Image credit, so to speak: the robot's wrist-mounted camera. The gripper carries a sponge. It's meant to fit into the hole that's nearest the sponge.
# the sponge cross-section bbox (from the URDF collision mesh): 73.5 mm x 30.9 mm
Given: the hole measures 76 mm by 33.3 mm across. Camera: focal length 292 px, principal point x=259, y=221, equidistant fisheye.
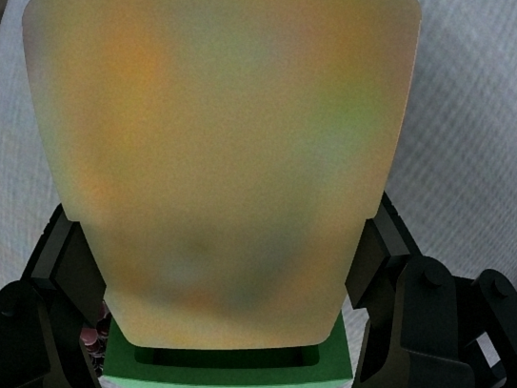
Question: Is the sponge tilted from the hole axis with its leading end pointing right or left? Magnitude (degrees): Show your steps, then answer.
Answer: Leading end at x=226, y=316
50 mm back along its center line: x=220, y=210
If it were straight, that would be at x=224, y=236
The difference has a component of 3.9 px left
At about 3.9 px/mm, that's 3.9 / 3.9 = 1.0 mm
Its rear end leans asin(1.0 / 50) = 1° that way, so its leading end points right
Answer: Right, 1 degree

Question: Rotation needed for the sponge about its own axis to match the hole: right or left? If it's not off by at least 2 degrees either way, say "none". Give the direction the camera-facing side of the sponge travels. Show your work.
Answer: Across its leading end, its midline runs from x=135, y=314 to x=319, y=312
Matched to the hole, that would run from x=135, y=313 to x=319, y=313
So it's rolled about 1° right
Answer: none

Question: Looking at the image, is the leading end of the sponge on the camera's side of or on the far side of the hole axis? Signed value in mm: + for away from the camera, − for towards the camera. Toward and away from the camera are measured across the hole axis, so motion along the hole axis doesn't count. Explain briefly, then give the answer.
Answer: Leading end at x=226, y=316, hole at x=226, y=330
Gap along the axis ≈ 10.7 mm
Pushed straight in, it lands at x=227, y=326
Its miss has a component of 3.9 px away from the camera
Scale that way ≈ 2.21 px/mm
Offset = 3.9 / 2.21 = 1.8 mm
Answer: 1.8

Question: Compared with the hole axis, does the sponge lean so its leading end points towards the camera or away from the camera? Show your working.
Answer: If it were straight, the sponge would be seen about 23° from end-on
It's seen about 34° from end-on
Its rear end leans 34 - 23 = 11° away from the camera, so its leading end points towards the camera
Answer: Towards

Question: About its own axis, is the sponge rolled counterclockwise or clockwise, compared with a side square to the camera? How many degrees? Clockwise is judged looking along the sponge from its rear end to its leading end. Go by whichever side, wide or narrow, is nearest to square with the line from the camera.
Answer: Clockwise, 4 degrees

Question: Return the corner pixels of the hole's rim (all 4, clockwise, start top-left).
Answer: x=144, y=291, x=310, y=294, x=320, y=365, x=133, y=362

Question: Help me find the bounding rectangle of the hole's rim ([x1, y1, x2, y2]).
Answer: [133, 291, 320, 365]

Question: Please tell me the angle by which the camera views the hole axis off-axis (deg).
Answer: 20 degrees

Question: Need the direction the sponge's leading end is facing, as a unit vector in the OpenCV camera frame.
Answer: [-0.04, 0.79, 0.61]

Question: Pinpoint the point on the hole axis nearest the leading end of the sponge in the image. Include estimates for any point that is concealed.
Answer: x=226, y=320
